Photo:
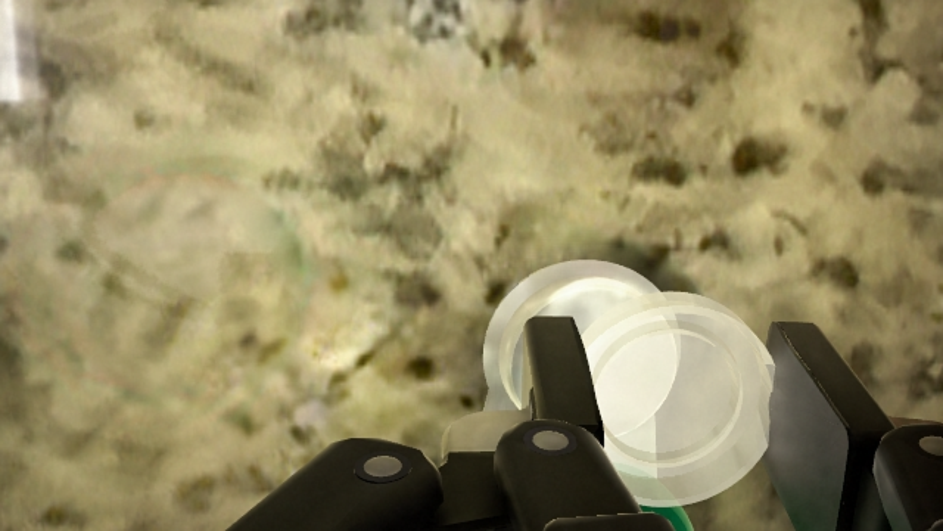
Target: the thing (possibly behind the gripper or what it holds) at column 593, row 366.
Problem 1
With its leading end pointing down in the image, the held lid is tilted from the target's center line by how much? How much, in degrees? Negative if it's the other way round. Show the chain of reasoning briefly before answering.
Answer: Leading end at (662, 388)
10 mm back along its center line: (675, 418)
If it were straight, that would be at (682, 408)
The difference has a component of 10.4 px down in the image
At about 6.75 px/mm, that's 10.4 / 6.75 = 1.5 mm
Its back end leans asin(1.5 / 10) = 9° that way, so its leading end points up in the image
Final answer: -9

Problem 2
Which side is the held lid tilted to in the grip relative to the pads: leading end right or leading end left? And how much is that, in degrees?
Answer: 1 deg left

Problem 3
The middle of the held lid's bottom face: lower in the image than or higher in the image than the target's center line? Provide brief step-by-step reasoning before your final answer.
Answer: Leading end at (662, 388), target at (593, 366)
Gap along the axis ≈ 6.1 mm
Pushed straight on, it lands at (651, 377)
Its miss has a component of 13.0 px down in the image
Scale that way ≈ 6.23 px/mm
Offset = 13.0 / 6.23 = 2.1 mm
Final answer: lower

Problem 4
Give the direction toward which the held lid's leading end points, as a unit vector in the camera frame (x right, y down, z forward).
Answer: [-0.03, -0.33, 0.94]

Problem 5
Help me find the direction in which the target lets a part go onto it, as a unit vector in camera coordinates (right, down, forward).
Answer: [-0.12, -0.18, 0.98]

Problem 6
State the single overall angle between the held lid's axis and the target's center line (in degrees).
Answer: 10
